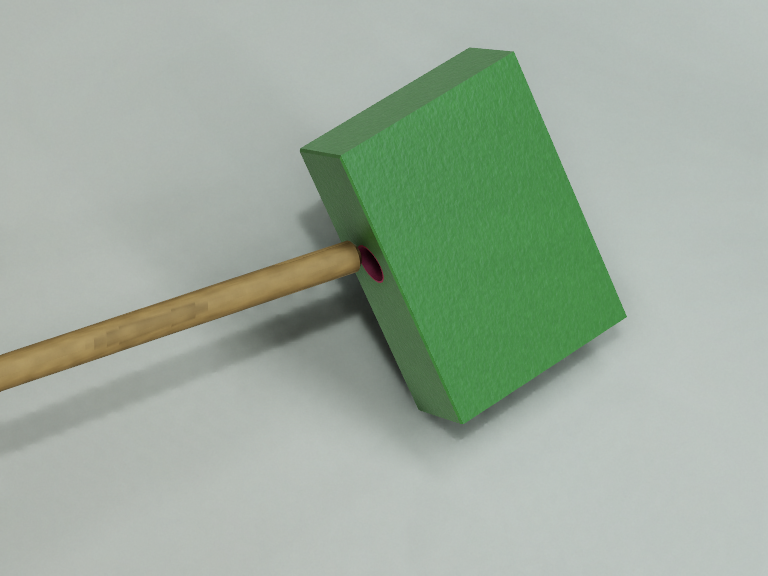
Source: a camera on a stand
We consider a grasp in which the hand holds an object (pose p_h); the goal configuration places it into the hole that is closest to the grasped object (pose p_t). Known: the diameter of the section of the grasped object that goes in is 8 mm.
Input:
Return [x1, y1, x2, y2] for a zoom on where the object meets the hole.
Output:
[270, 190, 420, 340]
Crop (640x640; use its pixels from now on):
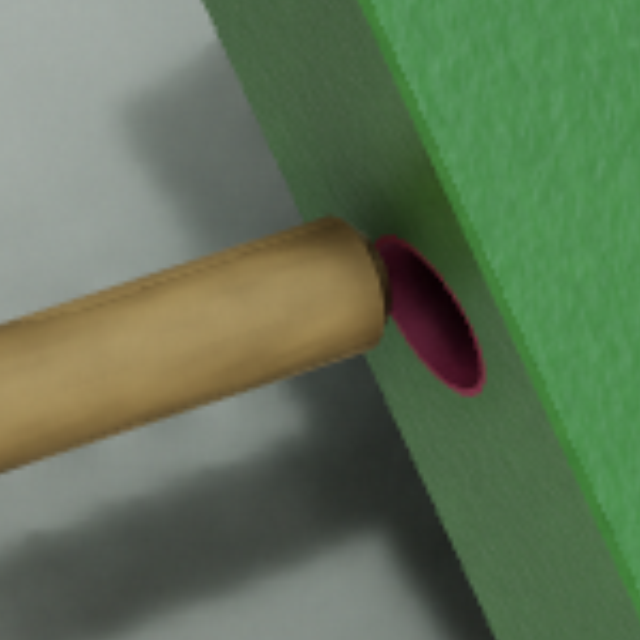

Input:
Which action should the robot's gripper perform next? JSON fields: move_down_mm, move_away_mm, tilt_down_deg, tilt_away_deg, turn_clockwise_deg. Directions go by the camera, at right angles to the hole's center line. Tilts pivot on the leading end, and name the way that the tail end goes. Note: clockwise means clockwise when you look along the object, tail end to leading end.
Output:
{"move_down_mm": 3.7, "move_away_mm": -1.2, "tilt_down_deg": 12, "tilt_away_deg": 5, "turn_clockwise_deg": 0}

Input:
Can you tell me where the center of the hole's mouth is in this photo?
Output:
(429,315)

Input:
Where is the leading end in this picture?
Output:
(366,276)

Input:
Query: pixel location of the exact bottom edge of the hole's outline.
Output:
(473,388)

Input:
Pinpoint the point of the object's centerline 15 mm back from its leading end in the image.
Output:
(136,353)

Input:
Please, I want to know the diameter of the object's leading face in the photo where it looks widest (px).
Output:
141 px

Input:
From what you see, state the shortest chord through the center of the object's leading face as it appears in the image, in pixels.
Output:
59 px

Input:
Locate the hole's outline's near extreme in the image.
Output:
(454,300)

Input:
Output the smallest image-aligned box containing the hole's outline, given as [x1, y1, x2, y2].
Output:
[377, 242, 480, 389]

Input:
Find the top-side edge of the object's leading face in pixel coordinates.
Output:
(341,211)

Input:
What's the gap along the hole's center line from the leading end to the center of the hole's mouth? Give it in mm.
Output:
2 mm

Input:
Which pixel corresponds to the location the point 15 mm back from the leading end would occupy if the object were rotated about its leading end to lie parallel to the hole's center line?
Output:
(153,408)

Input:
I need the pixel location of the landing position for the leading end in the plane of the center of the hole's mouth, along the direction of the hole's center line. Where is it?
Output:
(387,263)
